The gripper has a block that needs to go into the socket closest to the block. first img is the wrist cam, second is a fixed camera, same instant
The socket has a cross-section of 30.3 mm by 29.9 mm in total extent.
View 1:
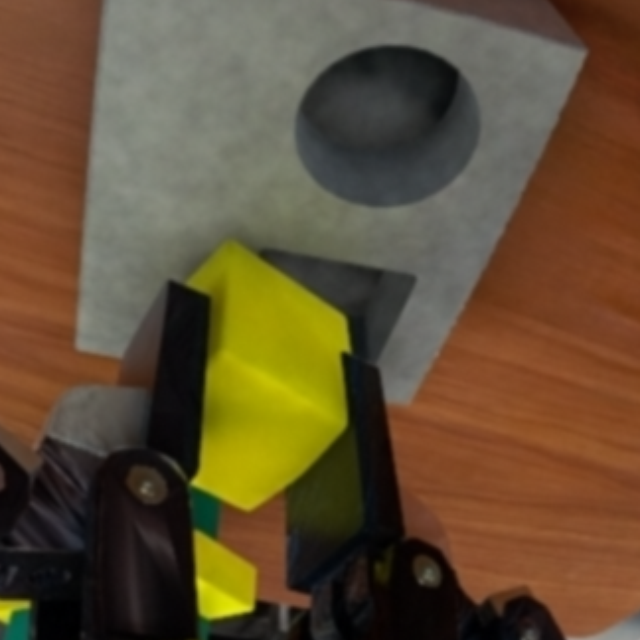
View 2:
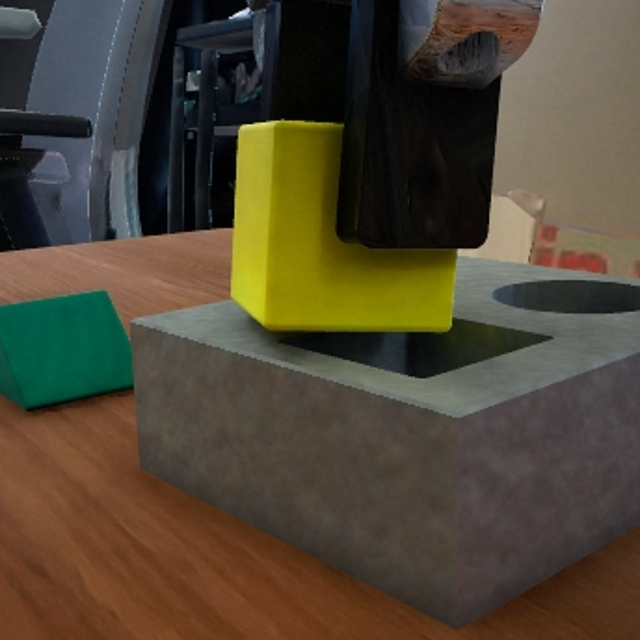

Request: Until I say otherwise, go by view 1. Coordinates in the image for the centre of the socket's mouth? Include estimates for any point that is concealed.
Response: x=319, y=319
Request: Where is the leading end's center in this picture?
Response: x=240, y=323
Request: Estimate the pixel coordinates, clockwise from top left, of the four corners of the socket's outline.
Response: x=259, y=246, x=419, y=275, x=368, y=379, x=228, y=357
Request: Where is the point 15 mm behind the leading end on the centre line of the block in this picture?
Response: x=238, y=379
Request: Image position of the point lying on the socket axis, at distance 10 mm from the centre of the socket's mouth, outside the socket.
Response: x=320, y=358
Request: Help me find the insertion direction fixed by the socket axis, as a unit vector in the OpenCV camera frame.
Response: [0.10, -0.64, 0.76]
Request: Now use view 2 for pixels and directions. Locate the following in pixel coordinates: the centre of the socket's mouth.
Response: x=414, y=339
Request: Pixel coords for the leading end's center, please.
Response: x=333, y=316
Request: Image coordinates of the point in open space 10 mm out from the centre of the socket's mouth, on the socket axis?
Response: x=413, y=274
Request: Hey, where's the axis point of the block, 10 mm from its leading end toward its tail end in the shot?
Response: x=337, y=254
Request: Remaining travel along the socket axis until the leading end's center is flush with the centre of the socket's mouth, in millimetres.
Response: 1.9 mm
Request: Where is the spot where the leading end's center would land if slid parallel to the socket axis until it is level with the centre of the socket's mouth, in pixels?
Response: x=333, y=327
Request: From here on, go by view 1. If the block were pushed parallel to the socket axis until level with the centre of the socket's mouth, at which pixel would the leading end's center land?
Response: x=241, y=316
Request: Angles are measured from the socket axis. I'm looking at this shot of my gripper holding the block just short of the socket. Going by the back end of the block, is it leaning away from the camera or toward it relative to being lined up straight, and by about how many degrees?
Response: Toward the camera, 6°
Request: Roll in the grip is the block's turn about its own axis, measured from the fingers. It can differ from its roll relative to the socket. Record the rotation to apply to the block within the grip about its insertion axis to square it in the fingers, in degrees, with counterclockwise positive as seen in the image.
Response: +10°
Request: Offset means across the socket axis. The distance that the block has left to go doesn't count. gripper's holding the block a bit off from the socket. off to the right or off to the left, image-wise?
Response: to the left
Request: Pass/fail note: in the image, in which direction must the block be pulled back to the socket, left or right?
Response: Right
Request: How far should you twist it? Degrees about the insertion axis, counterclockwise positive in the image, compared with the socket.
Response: +27
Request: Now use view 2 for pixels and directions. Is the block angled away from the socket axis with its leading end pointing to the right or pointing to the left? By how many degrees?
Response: 5 degrees left
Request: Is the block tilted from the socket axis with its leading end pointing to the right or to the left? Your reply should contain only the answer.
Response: left
